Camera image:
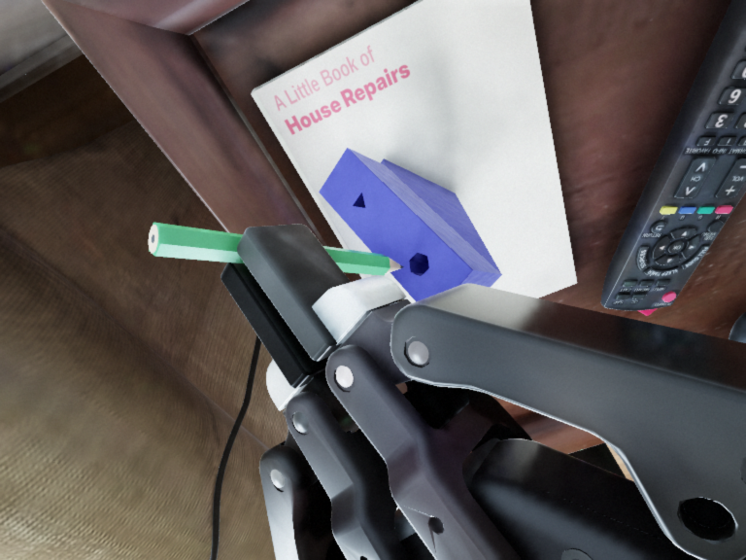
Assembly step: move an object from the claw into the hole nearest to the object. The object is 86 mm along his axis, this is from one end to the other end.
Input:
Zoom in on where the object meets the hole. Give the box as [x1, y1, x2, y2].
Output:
[350, 210, 460, 320]
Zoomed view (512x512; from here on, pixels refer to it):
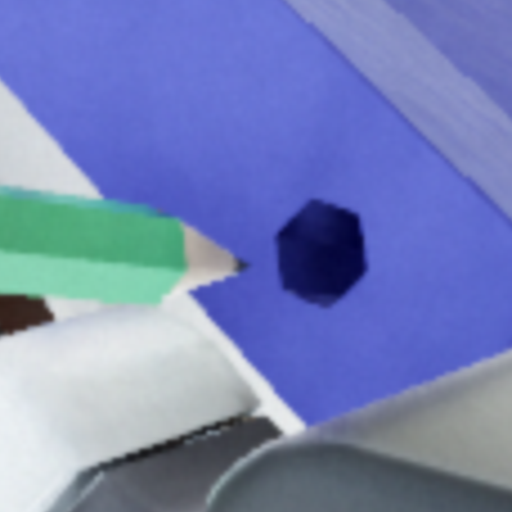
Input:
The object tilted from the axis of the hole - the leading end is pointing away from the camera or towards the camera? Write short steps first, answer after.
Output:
Leading end at (247, 266)
20 mm back along its center line: (70, 246)
If it were straight, that would be at (101, 247)
The difference has a component of 32.3 px away from the camera
At about 11.03 px/mm, that's 32.3 / 11.03 = 2.9 mm
Its tail end leans asin(2.9 / 20) = 8° that way, so its leading end points towards the camera
=> towards
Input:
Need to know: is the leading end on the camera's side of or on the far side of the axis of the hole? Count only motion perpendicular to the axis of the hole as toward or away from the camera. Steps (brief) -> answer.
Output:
Leading end at (247, 266), hole at (320, 253)
Gap along the axis ≈ 1.4 mm
Pushed straight in, it lands at (256, 267)
Its miss has a component of 61.2 px away from the camera
Scale that way ≈ 10.75 px/mm
Offset = 61.2 / 10.75 = 5.7 mm
=> far side
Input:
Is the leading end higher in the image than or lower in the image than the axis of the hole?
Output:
lower
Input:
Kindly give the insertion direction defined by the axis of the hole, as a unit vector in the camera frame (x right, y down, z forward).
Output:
[0.59, 0.04, 0.81]
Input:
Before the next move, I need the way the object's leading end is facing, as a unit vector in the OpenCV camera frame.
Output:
[0.70, 0.05, 0.71]
